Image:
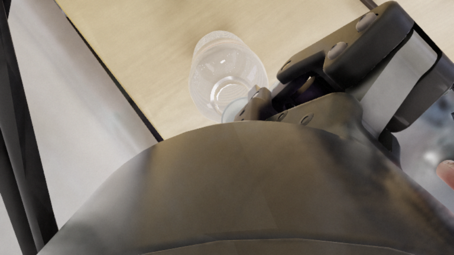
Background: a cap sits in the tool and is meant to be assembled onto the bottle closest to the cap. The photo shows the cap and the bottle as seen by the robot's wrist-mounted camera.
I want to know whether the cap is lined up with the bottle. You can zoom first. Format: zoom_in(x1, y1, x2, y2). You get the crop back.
zoom_in(180, 60, 280, 160)
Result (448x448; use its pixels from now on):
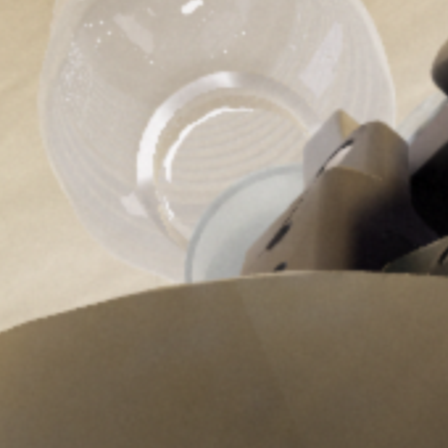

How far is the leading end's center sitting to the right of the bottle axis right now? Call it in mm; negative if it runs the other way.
3.5

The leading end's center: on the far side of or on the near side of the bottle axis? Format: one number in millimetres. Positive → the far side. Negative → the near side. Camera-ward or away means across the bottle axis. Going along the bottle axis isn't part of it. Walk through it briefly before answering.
Leading end at (293, 266), bottle at (237, 176)
Gap along the axis ≈ 34.9 mm
Pushed straight on, it lands at (265, 188)
Its miss has a component of 20.4 px to the far side
Scale that way ≈ 6.24 px/mm
Offset = 20.4 / 6.24 = 3.3 mm
Answer: 3.3
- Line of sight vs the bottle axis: 17°
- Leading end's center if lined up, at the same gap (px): (260, 252)
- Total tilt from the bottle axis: 3°
